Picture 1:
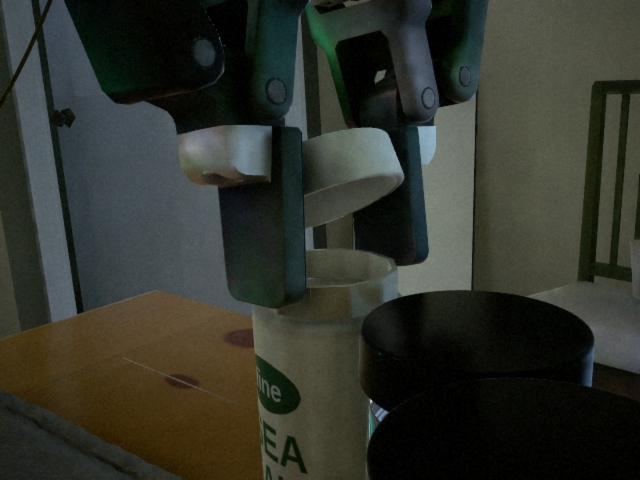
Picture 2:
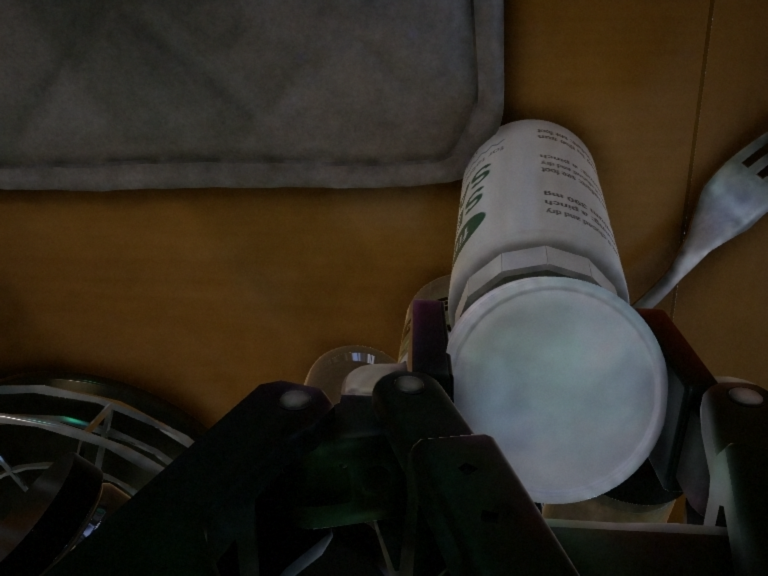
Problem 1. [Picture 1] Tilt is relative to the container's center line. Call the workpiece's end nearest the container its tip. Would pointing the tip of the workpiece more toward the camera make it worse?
Yes
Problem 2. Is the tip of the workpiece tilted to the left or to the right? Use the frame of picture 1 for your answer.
The tip is tilted to the right.
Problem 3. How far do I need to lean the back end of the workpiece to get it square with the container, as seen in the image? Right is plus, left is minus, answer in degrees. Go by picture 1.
18°
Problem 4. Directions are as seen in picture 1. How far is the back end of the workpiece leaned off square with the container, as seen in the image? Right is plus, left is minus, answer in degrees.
-18°
